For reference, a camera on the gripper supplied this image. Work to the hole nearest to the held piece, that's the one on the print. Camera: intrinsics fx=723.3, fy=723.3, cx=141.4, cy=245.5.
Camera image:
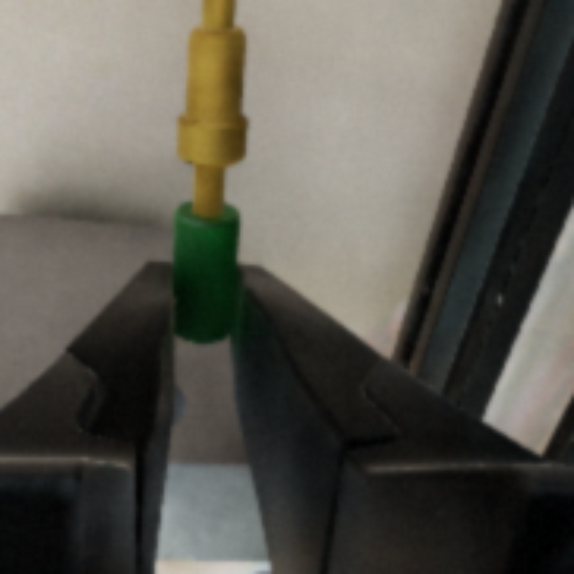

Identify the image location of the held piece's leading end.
[200, 329]

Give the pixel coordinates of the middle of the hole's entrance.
[148, 399]

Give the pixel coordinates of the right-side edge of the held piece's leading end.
[231, 332]

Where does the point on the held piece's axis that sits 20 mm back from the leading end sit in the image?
[207, 210]

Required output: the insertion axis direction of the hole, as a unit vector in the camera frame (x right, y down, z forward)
[-0.17, 0.83, 0.53]

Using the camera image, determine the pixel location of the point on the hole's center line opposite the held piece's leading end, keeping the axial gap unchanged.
[172, 300]

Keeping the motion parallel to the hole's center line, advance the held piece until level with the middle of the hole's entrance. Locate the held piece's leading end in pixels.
[172, 428]

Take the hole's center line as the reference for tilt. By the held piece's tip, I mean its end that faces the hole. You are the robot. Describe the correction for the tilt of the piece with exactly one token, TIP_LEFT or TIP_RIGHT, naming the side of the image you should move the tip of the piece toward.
TIP_LEFT

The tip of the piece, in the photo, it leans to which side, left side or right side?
right

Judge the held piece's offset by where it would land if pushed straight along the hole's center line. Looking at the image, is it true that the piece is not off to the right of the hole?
No

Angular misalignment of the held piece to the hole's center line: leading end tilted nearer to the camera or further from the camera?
Nearer

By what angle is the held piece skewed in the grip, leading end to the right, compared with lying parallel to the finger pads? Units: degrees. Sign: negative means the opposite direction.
-1

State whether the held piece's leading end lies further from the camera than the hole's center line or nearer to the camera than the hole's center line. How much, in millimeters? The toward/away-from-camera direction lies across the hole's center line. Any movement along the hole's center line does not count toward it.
Nearer, 5 mm

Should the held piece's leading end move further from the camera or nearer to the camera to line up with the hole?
Further

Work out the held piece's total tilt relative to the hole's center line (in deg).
11°
